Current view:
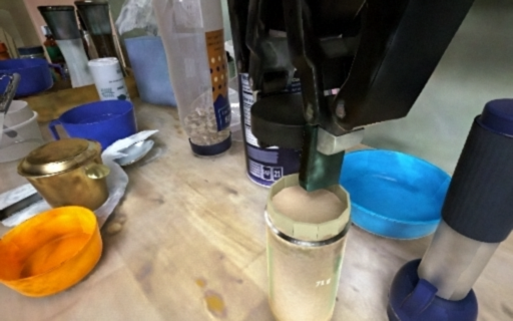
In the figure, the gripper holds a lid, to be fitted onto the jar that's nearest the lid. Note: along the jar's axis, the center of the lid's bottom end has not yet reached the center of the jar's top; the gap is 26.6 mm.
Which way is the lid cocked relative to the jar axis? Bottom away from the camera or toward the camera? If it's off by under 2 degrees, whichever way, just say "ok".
ok

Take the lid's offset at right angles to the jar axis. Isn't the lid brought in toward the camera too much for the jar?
No
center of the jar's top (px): x=308, y=195
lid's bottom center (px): x=294, y=128
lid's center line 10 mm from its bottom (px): x=294, y=112
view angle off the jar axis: 51 degrees
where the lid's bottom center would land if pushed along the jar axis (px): x=292, y=167
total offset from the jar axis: 28.6 mm
